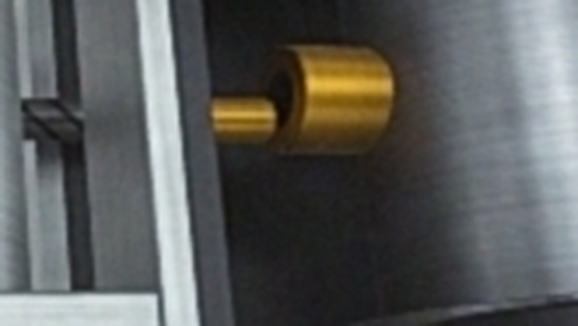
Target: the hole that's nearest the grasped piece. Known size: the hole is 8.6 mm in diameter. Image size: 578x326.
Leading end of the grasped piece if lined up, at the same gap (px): (269, 99)

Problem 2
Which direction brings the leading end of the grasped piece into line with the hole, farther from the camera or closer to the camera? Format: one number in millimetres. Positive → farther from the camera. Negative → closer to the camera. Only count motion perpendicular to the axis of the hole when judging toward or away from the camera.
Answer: 0

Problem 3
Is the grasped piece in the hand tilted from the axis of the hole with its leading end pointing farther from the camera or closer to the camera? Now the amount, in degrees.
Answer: 1.2° farther
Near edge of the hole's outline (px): (292, 99)
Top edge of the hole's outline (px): (282, 74)

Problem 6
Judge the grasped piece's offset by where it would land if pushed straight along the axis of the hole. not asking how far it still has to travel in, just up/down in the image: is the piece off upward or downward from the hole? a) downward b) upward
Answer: a

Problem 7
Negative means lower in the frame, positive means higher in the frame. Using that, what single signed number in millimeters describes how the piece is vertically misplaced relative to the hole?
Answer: -4 mm
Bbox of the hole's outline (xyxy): [269, 74, 292, 124]
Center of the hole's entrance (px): (280, 99)
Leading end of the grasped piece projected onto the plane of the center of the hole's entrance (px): (279, 120)
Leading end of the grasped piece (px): (268, 120)
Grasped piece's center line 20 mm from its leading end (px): (166, 120)
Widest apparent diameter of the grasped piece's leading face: 43 px
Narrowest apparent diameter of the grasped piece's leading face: 20 px
